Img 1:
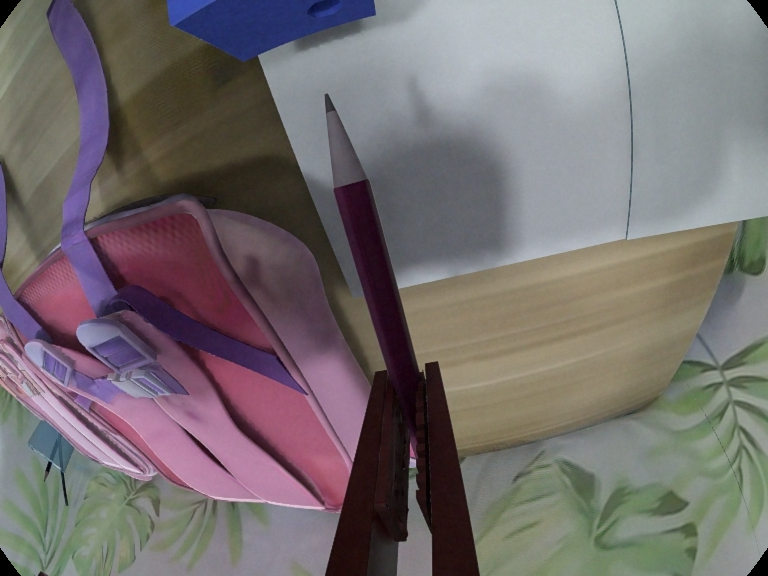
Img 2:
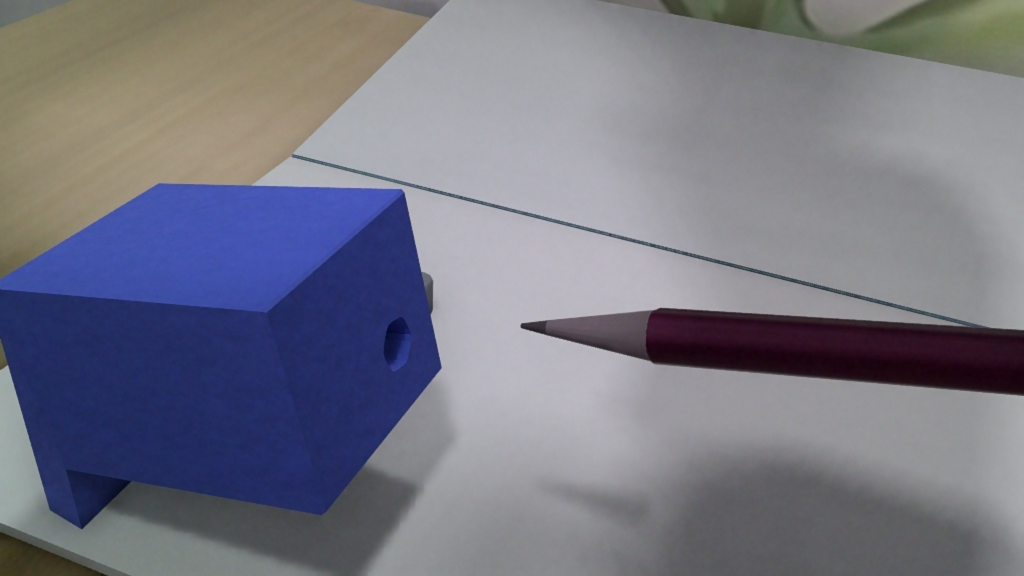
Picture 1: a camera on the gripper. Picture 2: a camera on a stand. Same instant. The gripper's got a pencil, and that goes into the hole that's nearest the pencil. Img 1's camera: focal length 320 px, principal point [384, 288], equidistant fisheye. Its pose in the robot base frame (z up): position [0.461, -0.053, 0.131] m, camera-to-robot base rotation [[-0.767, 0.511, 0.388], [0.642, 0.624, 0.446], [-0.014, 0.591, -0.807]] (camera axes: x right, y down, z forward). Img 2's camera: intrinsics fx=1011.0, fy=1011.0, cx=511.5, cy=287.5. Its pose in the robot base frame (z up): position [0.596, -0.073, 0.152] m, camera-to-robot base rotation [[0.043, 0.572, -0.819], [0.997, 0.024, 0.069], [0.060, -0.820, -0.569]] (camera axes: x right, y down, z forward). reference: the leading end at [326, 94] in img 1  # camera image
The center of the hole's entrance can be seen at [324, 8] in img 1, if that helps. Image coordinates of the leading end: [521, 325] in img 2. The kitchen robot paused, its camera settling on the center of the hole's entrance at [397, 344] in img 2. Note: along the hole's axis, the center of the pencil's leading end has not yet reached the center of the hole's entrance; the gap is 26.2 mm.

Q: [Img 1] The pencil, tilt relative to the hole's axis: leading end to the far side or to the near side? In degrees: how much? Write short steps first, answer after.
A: If it were straight, the pencil would be seen about 75° from end-on
It's seen about 74° from end-on
Its back end leans 75 - 74 = 1° to the near side, so its leading end points to the far side
=> Far side, 1°
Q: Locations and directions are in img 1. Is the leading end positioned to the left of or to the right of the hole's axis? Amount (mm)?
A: Left, 5.2 mm
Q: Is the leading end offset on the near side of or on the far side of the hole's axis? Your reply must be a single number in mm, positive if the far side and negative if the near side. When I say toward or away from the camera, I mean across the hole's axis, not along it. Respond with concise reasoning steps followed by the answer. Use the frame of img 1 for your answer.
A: Img 1: leading end at [326, 94], hole at [324, 8]
Img 2: leading end at [521, 325], hole at [397, 344]
Let g be the gap along the axis, d the offset away from img 1's camera, and s the offset to the right in img 1
s ≈ -5.2 mm
In img 1 it looks 18.7 mm out along the axis: 0.87 g + 0.5 d + 0.02 s = 18.7
In img 2 it looks -4.6 mm across the axis (down is positive): 0.89 d - 0.46 s = -4.6
Solving: g = 26.1 mm, d = -7.9 mm
=> -7.9
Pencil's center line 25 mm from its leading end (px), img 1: [355, 200]
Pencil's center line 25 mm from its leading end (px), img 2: [680, 337]
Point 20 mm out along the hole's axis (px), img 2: [503, 354]
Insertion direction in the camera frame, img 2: [-0.91, -0.06, 0.40]
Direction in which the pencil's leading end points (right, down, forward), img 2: [-0.91, -0.05, 0.41]
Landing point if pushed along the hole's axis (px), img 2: [375, 313]
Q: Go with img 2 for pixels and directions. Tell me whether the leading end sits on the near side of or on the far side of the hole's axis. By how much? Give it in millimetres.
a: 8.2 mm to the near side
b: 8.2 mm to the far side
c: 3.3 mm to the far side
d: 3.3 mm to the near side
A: a
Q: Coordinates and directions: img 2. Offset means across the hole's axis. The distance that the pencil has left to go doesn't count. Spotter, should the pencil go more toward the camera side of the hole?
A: No
